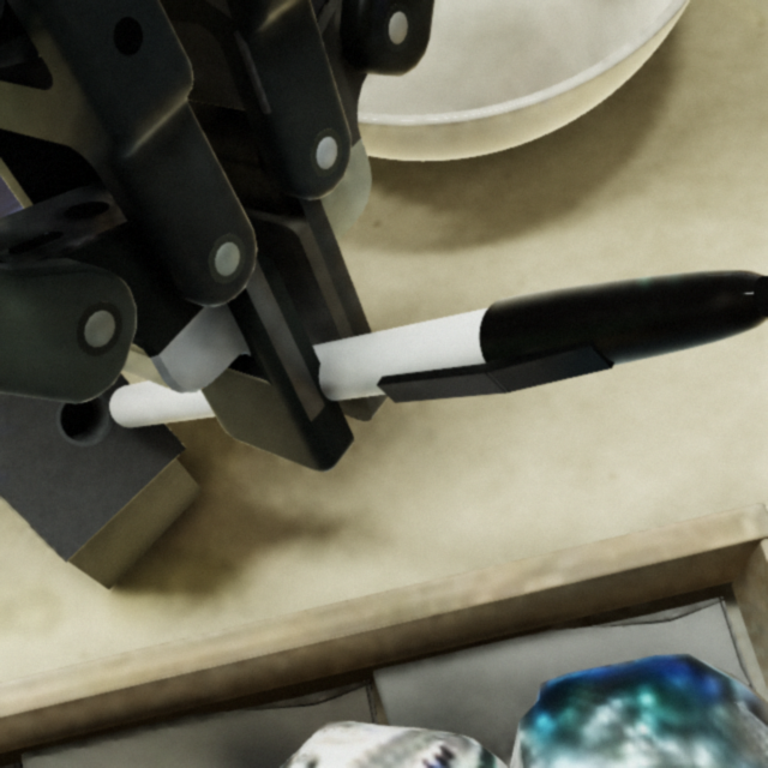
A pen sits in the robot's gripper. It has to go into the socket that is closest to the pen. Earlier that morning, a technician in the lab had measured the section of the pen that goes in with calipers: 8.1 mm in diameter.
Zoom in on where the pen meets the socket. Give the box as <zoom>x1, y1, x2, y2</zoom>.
<zoom>0, 300, 230, 530</zoom>
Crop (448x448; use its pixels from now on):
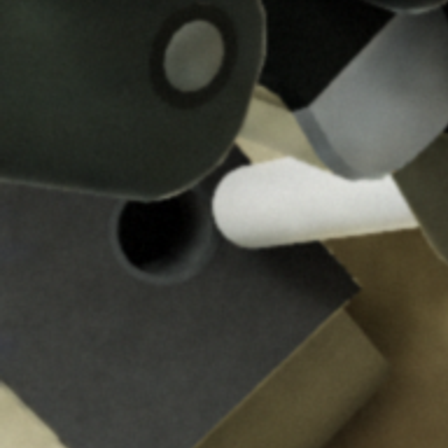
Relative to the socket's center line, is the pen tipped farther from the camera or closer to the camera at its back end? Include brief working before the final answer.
Leading end at (247, 207)
30 mm back along its center line: (375, 185)
If it were straight, that would be at (345, 234)
The difference has a component of 15.4 px farther from the camera
At about 10.87 px/mm, that's 15.4 / 10.87 = 1.4 mm
Its back end leans asin(1.4 / 30) = 3° that way, so its leading end points closer to the camera
=> Farther
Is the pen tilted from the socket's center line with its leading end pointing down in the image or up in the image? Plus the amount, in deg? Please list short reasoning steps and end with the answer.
Leading end at (247, 207)
30 mm back along its center line: (375, 185)
If it were straight, that would be at (345, 234)
The difference has a component of 55.3 px up in the image
At about 11.41 px/mm, that's 55.3 / 11.41 = 4.8 mm
Its back end leans asin(4.8 / 30) = 9° that way, so its leading end points down in the image
=> Down, 9°
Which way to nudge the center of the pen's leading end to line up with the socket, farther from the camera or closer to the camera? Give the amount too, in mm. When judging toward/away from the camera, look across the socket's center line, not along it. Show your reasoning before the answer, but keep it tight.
Leading end at (247, 207), socket at (165, 229)
Gap along the axis ≈ 3.3 mm
Pushed straight in, it lands at (237, 205)
Its miss has a component of 61.6 px farther from the camera
Scale that way ≈ 9.88 px/mm
Offset = 61.6 / 9.88 = 6.2 mm
=> Closer, 6.2 mm
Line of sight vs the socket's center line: 15°
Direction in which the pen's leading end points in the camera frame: [-0.56, 0.08, 0.82]
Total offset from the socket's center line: 7.6 mm
